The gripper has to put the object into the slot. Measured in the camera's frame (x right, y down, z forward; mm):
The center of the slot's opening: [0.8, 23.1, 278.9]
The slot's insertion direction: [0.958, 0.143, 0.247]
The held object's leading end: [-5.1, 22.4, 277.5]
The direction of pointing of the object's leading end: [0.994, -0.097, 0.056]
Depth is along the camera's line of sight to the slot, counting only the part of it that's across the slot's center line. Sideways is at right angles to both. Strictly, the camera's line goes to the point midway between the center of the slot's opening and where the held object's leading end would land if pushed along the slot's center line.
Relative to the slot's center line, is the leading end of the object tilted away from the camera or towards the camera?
Towards

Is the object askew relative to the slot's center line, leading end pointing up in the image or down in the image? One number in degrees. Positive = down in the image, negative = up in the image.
-13

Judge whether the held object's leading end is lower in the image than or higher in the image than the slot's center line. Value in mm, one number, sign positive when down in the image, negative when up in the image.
+0.2
